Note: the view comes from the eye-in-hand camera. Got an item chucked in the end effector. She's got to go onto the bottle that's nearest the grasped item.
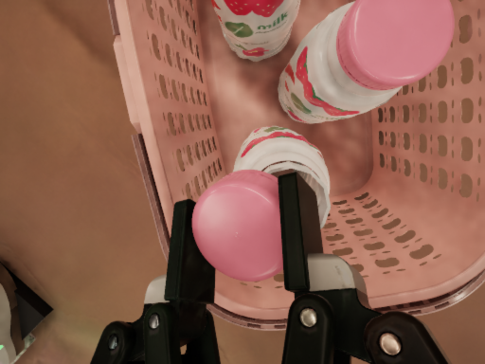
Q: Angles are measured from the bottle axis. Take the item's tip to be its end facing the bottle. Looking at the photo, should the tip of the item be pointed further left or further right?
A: It should be pointed further left.
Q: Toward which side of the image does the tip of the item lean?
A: Right
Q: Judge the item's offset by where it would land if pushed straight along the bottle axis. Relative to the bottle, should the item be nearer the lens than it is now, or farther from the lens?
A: Nearer
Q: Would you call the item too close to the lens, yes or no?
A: No
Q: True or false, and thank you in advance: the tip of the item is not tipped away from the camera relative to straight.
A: True
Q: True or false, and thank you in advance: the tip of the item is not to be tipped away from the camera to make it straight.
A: False
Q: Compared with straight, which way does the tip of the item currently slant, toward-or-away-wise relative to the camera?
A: Toward the camera
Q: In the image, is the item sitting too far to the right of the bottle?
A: No
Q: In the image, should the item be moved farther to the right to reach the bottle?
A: Yes
